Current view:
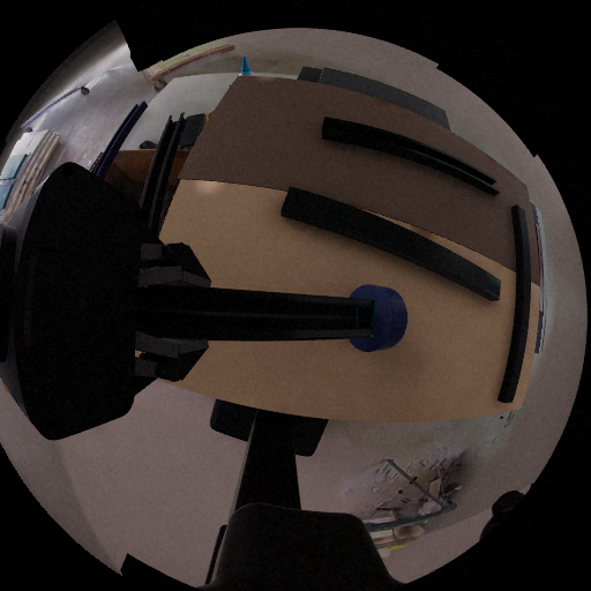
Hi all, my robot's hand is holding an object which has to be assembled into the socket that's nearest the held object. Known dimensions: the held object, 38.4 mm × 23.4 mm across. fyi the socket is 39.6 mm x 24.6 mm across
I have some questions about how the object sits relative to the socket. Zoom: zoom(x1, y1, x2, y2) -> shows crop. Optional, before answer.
zoom(200, 180, 430, 410)
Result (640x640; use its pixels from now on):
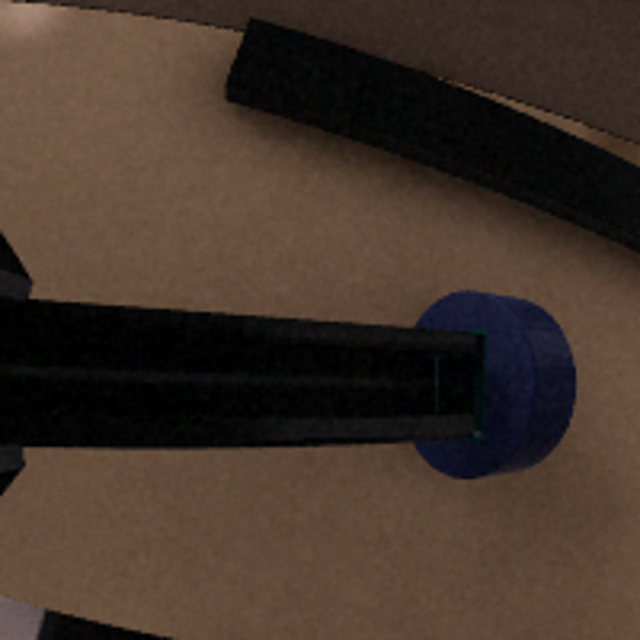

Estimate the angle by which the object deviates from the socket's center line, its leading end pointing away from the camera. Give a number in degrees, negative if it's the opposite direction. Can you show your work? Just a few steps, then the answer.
If it were straight, the object would be seen about 43° from end-on
It's seen about 48° from end-on
Its tail end leans 48 - 43 = 5° away from the camera, so its leading end points toward the camera
Final answer: -5

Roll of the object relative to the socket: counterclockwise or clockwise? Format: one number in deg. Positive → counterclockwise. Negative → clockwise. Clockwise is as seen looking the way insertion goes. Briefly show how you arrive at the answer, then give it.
Across its leading end, its midline runs from (453, 437) to (453, 334)
Matched to the socket, that would run from (451, 437) to (455, 334)
So it's rolled about 2° counterclockwise
Final answer: 2

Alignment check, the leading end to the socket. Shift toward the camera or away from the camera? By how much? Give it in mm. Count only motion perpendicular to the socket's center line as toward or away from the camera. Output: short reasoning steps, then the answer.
Leading end at (453, 386), socket at (460, 384)
Gap along the axis ≈ 11.9 mm
Pushed straight in, it lands at (474, 386)
Its miss has a component of 14.4 px toward the camera
Scale that way ≈ 1.9 px/mm
Offset = 14.4 / 1.9 = 7.6 mm
Final answer: away, 7.6 mm

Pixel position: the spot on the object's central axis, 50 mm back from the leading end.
(340, 384)

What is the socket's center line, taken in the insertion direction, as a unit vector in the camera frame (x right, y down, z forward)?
[0.86, 0.07, 0.50]

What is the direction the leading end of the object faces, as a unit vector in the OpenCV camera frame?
[0.91, 0.06, 0.42]

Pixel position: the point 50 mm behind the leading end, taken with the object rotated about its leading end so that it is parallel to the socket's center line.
(348, 385)

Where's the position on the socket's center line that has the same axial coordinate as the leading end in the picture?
(439, 384)
